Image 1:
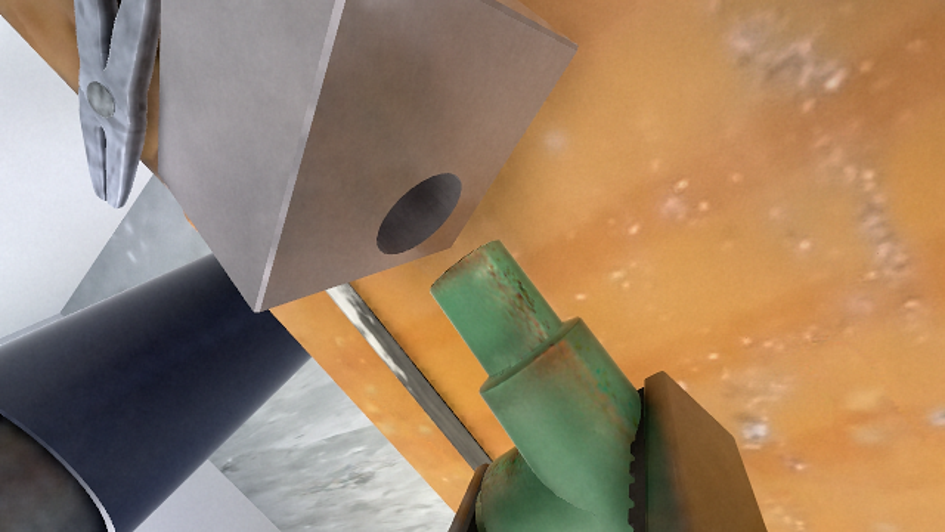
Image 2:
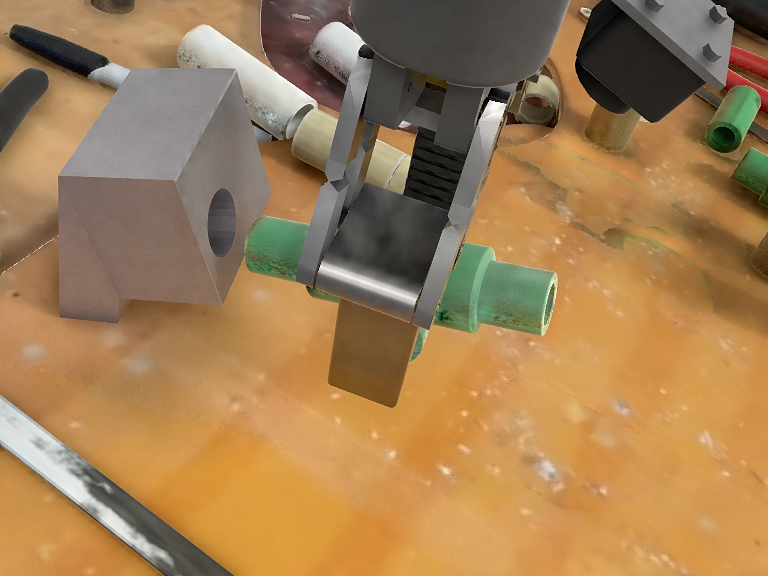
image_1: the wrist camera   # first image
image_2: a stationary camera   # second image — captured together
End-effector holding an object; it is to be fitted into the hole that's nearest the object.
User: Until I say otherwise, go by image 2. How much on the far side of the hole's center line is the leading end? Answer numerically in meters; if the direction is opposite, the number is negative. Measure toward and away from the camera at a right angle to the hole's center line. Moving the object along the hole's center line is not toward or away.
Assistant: +0.0005
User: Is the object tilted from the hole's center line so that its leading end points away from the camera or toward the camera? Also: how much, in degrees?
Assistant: away, 6°
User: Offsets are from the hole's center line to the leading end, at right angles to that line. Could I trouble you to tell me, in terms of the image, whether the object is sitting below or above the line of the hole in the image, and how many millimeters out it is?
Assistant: Below, 6.5 mm
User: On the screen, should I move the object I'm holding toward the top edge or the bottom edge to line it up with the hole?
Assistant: top
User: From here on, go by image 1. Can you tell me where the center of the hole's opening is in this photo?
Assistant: (421, 216)
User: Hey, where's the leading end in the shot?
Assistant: (464, 265)
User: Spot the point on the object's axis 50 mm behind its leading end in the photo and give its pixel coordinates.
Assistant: (605, 456)
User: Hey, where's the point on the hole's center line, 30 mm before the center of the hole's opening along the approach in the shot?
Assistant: (514, 316)
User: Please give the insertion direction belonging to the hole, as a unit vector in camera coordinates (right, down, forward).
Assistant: [-0.66, -0.70, 0.27]
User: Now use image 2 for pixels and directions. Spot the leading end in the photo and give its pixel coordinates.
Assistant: (258, 244)
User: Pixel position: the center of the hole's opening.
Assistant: (222, 223)
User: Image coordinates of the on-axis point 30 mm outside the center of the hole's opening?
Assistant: (306, 227)
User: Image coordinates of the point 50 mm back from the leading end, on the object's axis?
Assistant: (396, 271)
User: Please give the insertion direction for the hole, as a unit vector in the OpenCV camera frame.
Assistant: [-0.97, -0.06, 0.23]
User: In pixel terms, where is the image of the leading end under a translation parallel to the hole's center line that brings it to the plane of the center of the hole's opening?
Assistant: (222, 242)
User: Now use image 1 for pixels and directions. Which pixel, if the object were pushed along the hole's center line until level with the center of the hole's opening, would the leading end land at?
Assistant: (428, 226)
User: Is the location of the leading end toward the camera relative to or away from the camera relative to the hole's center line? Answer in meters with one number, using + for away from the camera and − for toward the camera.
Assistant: +0.0066
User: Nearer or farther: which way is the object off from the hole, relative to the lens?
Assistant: Farther
